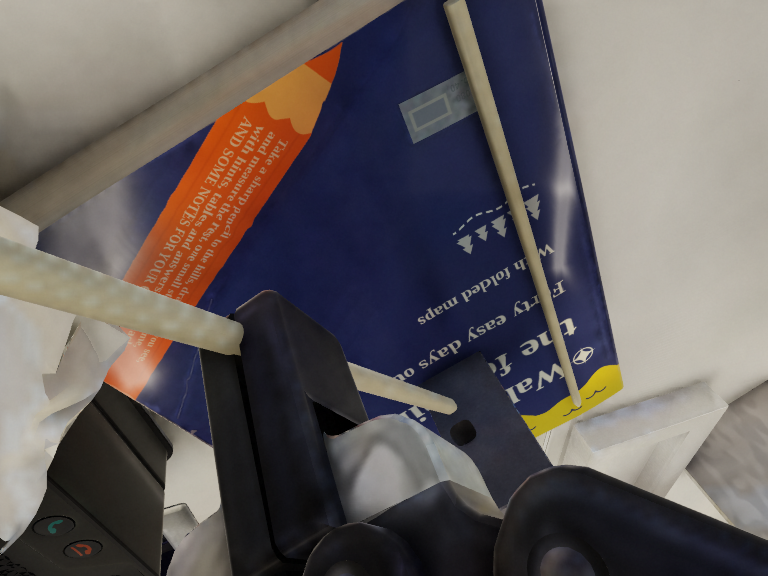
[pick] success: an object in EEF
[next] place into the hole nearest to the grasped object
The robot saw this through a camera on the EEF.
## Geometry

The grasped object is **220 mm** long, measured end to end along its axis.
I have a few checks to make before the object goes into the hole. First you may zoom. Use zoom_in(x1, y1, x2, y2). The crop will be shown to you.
zoom_in(390, 350, 520, 480)
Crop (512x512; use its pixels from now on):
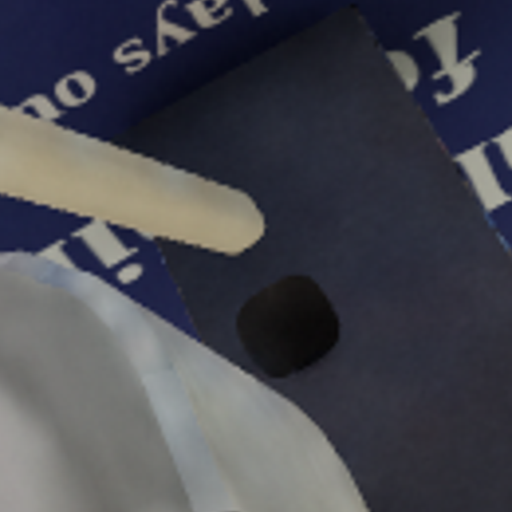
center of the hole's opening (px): [287, 325]
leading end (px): [235, 222]
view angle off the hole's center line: 30 degrees
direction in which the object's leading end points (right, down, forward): [0.36, 0.29, 0.89]
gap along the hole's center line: 0.020 m
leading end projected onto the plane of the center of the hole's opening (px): [297, 313]
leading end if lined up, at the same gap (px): [224, 235]

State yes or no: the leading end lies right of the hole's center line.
yes

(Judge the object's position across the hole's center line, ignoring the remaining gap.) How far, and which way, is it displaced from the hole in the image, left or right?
1 mm right

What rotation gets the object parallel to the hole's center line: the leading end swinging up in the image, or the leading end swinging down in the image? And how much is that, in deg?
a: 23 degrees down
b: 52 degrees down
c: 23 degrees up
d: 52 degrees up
a

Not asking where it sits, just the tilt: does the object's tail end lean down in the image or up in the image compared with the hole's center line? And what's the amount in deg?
down, 23 degrees

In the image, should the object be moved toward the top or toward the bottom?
Bottom

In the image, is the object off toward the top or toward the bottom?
Top
